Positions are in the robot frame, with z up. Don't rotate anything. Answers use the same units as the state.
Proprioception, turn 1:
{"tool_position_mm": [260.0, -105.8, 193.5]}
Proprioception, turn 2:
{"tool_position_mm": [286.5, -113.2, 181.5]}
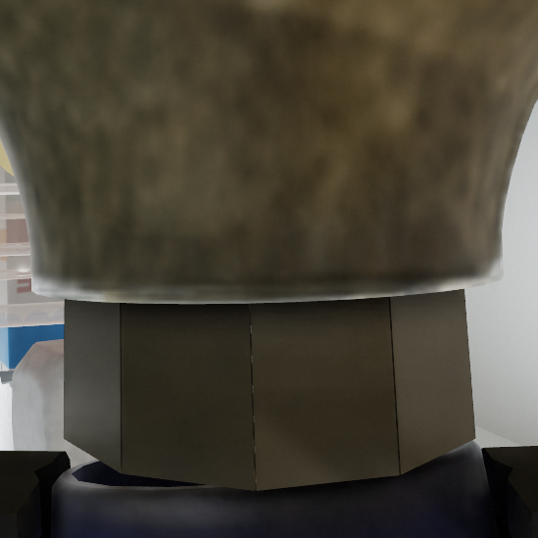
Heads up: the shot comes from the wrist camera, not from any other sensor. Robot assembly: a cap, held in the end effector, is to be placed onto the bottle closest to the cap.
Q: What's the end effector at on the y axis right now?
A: -113.2

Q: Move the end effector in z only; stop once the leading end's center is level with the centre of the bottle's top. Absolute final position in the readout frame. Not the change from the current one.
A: [286.5, -113.2, 172.9]

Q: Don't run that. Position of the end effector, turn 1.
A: [260.0, -105.8, 193.5]
